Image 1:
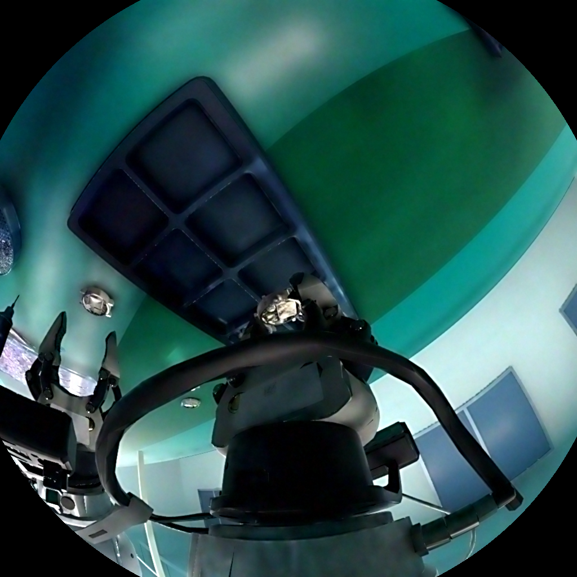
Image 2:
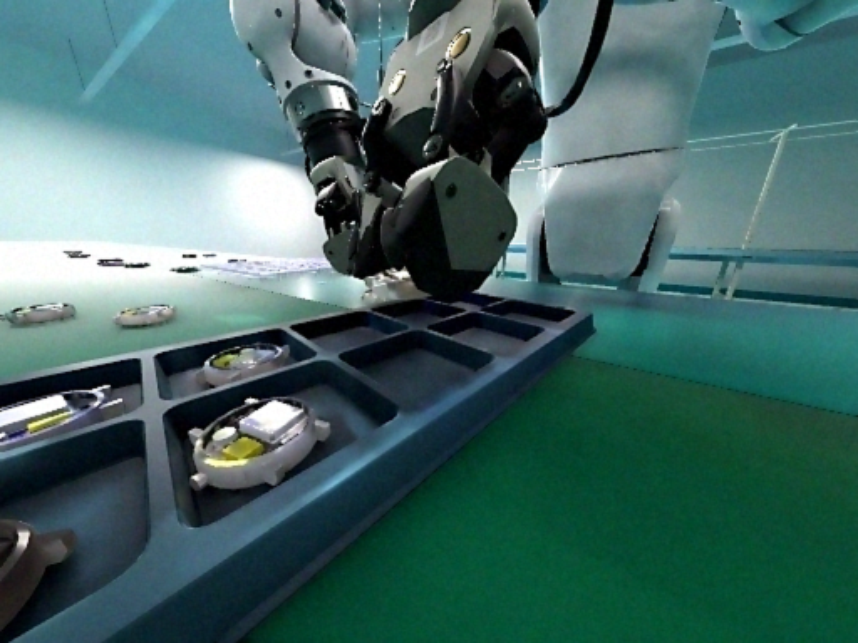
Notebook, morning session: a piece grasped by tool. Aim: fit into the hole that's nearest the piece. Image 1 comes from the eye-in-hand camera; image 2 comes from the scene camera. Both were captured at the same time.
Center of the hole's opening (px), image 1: (281, 275)
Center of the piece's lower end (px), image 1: (278, 303)
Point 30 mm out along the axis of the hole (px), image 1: (289, 297)
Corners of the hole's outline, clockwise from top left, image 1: (234, 273), (294, 234), (322, 277), (271, 308)
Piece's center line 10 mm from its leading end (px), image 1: (281, 313)
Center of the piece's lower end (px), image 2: (410, 290)
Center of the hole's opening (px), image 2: (417, 356)
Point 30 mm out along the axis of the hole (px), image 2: (417, 301)
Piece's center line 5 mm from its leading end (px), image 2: (409, 280)
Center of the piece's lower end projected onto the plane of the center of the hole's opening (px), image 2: (410, 348)
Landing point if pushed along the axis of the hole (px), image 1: (270, 278)

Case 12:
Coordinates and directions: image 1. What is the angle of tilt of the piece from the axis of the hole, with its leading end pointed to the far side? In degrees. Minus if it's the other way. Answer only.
-8

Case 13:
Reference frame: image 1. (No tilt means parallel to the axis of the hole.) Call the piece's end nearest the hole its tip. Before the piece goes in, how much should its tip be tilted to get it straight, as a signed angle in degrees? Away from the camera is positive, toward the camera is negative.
+8°

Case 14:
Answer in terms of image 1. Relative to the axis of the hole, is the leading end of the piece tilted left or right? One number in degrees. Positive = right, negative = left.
-2

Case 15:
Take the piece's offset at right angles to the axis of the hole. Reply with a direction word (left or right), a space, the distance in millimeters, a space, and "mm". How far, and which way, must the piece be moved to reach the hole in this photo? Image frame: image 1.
right 10.7 mm

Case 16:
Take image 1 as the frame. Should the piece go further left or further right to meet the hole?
right
